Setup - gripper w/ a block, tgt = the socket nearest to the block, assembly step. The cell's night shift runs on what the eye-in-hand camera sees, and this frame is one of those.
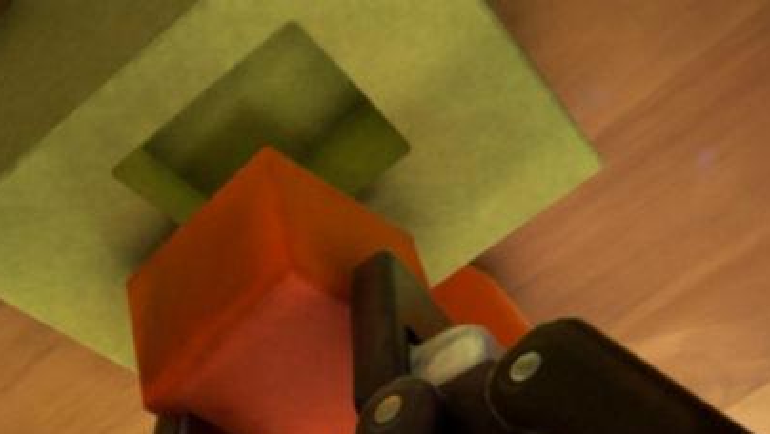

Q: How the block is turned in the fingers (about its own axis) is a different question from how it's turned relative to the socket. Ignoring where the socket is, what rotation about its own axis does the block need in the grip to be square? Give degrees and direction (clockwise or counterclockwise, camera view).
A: 9.5° clockwise
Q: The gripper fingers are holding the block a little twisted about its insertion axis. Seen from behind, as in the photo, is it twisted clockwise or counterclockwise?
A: Counterclockwise
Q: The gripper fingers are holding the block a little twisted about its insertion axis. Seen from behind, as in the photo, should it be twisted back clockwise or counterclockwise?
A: Clockwise
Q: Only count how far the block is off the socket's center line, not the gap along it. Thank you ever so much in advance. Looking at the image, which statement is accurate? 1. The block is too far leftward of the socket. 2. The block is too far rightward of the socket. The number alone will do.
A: 1
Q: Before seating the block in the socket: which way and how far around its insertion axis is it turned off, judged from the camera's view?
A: counterclockwise 10.2°
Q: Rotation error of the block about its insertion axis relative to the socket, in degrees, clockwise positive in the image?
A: -10.2
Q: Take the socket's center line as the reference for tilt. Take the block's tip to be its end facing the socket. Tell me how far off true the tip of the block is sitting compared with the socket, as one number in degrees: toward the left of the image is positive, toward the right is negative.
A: -6.1°
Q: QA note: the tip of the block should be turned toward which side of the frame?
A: Left
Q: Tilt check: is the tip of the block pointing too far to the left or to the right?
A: right
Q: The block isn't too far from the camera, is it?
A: Yes, it is.
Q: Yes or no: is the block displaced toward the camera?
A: No
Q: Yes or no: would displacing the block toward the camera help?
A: Yes
